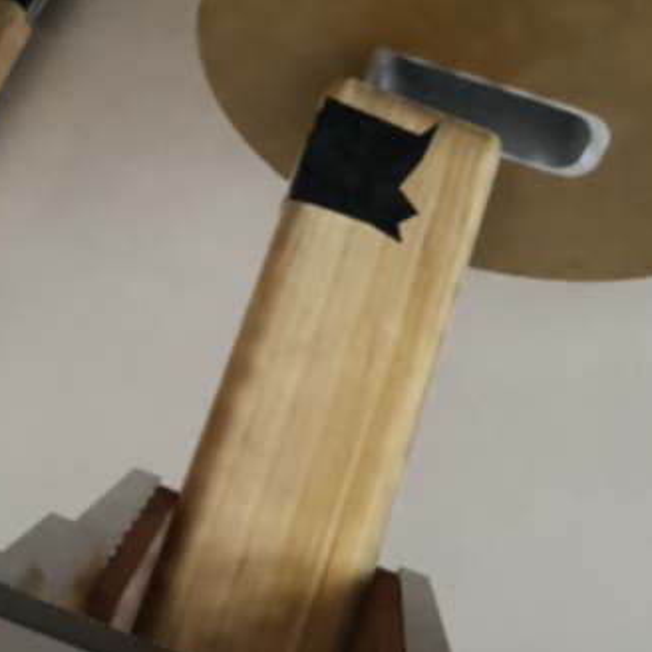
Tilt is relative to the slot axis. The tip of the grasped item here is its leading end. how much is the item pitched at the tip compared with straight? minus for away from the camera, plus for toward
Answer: +6°
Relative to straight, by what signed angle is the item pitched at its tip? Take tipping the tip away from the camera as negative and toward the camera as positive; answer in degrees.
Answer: +6°
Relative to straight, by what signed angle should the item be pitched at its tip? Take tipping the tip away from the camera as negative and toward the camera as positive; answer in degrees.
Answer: -6°
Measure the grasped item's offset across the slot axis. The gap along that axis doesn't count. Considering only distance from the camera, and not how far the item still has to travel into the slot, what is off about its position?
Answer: It is too far from the camera
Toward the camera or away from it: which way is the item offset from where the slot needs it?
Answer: Away
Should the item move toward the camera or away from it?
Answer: toward
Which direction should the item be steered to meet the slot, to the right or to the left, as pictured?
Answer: It should be steered to the right.
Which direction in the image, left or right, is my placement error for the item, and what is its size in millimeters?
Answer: Left, 9.1 mm
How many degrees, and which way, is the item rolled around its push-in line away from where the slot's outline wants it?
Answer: 7° clockwise.
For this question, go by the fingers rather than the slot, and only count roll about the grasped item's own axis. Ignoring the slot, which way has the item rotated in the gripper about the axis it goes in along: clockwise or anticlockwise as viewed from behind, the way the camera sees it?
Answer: clockwise
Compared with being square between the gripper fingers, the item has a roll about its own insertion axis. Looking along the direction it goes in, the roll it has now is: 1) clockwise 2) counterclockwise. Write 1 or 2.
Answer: 1
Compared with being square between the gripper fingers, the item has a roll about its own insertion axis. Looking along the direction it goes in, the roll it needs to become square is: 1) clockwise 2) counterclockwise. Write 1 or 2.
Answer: 2
